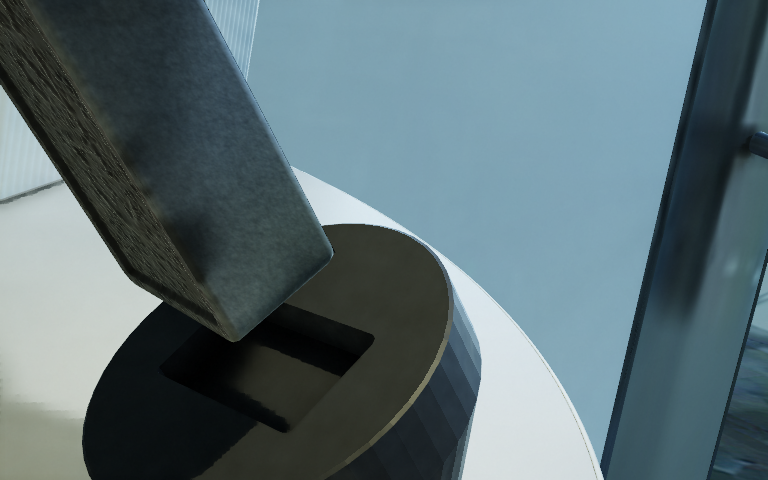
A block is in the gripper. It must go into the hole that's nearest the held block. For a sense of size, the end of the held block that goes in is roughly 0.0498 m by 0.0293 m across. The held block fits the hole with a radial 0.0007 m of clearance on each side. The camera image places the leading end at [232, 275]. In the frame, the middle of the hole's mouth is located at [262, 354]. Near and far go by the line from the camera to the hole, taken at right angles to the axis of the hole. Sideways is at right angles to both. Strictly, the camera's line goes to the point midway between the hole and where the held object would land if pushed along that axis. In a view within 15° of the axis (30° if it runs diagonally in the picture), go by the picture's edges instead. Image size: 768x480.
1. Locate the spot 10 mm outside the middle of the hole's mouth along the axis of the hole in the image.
[243, 324]

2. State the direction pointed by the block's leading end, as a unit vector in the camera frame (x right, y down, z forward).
[0.37, 0.75, 0.54]

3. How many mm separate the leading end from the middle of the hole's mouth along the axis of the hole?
22.5 mm

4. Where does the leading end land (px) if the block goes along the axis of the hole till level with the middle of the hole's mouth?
[275, 346]

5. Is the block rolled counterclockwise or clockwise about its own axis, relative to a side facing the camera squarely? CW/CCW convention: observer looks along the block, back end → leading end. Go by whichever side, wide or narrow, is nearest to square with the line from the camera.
counterclockwise

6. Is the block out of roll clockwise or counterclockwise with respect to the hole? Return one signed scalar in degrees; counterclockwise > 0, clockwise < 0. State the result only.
-6

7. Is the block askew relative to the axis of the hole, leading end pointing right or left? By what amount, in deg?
1° left

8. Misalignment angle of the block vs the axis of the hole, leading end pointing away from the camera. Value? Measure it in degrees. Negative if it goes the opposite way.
-1

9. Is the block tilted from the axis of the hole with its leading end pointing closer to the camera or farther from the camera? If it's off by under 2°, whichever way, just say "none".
none
